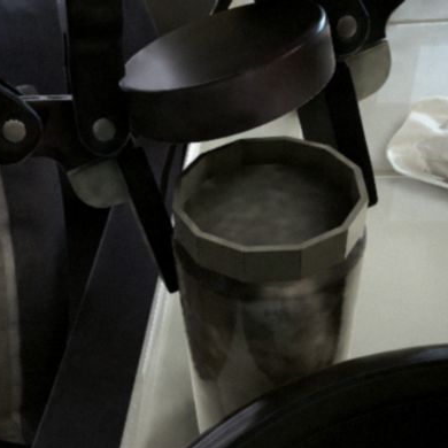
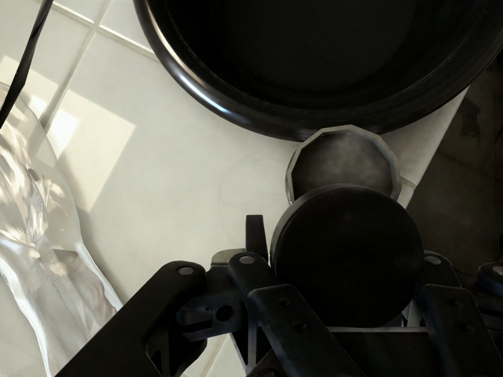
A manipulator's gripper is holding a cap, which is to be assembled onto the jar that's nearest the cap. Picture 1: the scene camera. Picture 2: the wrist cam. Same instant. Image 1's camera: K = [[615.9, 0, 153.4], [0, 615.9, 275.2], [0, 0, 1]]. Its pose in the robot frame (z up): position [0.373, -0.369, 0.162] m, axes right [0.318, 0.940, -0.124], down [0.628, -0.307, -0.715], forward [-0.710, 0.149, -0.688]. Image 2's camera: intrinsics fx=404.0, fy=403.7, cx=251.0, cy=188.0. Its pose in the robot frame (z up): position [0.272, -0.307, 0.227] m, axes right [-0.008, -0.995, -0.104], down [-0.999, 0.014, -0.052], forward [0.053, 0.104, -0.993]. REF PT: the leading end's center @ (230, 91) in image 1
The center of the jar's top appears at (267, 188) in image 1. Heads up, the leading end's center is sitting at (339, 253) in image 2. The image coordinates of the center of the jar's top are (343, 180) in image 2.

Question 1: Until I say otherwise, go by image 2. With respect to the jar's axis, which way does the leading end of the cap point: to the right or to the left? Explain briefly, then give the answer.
Leading end at (339, 253)
10 mm back along its center line: (349, 263)
If it were straight, that would be at (343, 257)
The difference has a component of 5.6 px to the right
At about 3.51 px/mm, that's 5.6 / 3.51 = 1.6 mm
Its back end leans asin(1.6 / 10) = 9° that way, so its leading end points to the left
Answer: left
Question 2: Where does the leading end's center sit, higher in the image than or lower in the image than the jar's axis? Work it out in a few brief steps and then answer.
Leading end at (339, 253), jar at (343, 180)
Gap along the axis ≈ 9.6 mm
Pushed straight on, it lands at (336, 250)
Its miss has a component of 69.9 px toward the bottom of the picture
Scale that way ≈ 2.95 px/mm
Offset = 69.9 / 2.95 = 23.7 mm
Answer: lower
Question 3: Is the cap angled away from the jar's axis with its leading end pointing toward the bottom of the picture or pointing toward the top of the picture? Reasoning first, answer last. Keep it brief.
Leading end at (339, 253)
10 mm back along its center line: (349, 263)
If it were straight, that would be at (343, 257)
The difference has a component of 6.0 px toward the bottom of the picture
At about 3.47 px/mm, that's 6.0 / 3.47 = 1.7 mm
Its back end leans asin(1.7 / 10) = 10° that way, so its leading end points toward the top of the picture
Answer: up
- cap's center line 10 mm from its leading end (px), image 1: (217, 46)
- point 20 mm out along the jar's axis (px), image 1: (267, 96)
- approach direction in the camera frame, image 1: [0.12, 0.71, 0.69]
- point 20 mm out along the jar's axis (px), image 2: (352, 175)
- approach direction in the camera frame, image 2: [0.10, 0.05, 0.99]
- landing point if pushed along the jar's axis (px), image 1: (231, 129)
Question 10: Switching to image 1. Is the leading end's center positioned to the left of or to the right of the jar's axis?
left
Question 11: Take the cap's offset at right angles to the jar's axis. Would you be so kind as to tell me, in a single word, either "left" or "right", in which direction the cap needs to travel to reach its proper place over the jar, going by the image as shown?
right
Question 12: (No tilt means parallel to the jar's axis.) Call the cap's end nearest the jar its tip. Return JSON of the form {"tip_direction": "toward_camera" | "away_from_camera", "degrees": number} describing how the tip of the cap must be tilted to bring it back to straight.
{"tip_direction": "away_from_camera", "degrees": 6}
